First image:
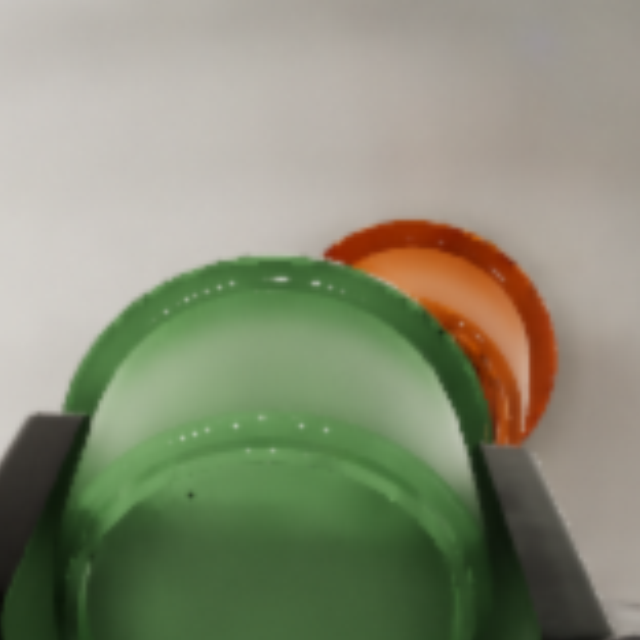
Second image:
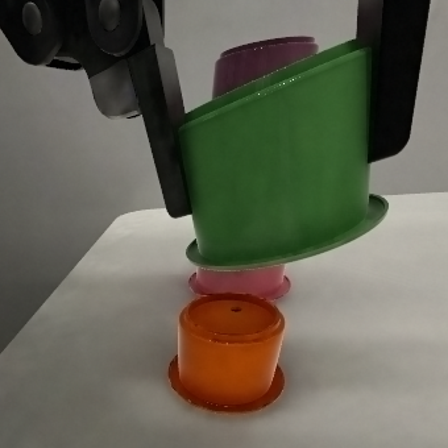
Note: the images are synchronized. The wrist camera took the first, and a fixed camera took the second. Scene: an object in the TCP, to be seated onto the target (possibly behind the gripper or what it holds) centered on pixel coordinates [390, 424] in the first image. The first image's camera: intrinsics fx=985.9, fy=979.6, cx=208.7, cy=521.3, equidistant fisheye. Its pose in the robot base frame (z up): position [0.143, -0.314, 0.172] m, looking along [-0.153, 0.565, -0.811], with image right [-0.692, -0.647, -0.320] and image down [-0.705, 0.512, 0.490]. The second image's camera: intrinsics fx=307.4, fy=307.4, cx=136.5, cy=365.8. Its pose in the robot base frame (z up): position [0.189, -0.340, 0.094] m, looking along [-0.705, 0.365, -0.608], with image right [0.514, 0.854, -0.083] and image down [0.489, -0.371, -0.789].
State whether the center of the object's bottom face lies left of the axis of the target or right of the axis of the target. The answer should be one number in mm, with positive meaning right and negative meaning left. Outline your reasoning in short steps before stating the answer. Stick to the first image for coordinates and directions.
Leading end at [275, 462], target at [390, 424]
Gap along the axis ≈ 31.2 mm
Pushed straight on, it lands at [328, 373]
Its miss has a component of 77.4 px left
Scale that way ≈ 6.49 px/mm
Offset = 77.4 / 6.49 = 11.9 mm
So: -11.9

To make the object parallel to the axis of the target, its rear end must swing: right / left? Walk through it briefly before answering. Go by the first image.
Leading end at [275, 462]
30 mm back along its center line: [270, 595]
If it were straight, that would be at [197, 591]
The difference has a component of 67.1 px right
At about 9.93 px/mm, that's 67.1 / 9.93 = 6.8 mm
Its rear end leans asin(6.8 / 30) = 13° that way, so its leading end points left
So: Left

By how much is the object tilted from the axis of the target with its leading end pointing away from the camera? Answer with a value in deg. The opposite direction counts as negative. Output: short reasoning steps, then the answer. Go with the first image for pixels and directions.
If it were straight, the object would be seen about 31° from end-on
It's seen about 26° from end-on
Its rear end leans 31 - 26 = 5° towards the camera, so its leading end points away from the camera
So: 5

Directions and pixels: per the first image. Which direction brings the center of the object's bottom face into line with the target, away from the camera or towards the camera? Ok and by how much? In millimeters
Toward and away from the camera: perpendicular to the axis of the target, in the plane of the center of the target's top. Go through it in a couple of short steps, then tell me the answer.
The first image: leading end at [275, 462], target at [390, 424]
The second image: leading end at [274, 233], target at [231, 311]
Let g be the gap along the axis, d the offset away from the first image's camera, and s the offset to the right in the first image
s ≈ -11.9 mm
In the first image it looks 9.8 mm out along the axis: 0.44 g + 0.9 d + 0.08 s = 9.8
In the second image it looks 24.4 mm out along the axis: 0.89 g + 0.44 d + 0.15 s = 24.4
Solving: g = 31.0 mm, d = -3.2 mm
So: Away, 3.2 mm

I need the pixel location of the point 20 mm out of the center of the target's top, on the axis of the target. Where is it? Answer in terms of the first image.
[366, 483]

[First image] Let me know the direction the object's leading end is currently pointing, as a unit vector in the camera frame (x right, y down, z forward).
[0.08, -0.50, 0.86]

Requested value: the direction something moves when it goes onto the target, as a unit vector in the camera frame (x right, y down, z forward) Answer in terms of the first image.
[0.32, -0.49, 0.81]

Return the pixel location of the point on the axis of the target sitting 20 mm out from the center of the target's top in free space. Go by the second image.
[236, 261]

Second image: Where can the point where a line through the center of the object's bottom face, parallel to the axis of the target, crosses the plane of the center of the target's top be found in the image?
[258, 321]
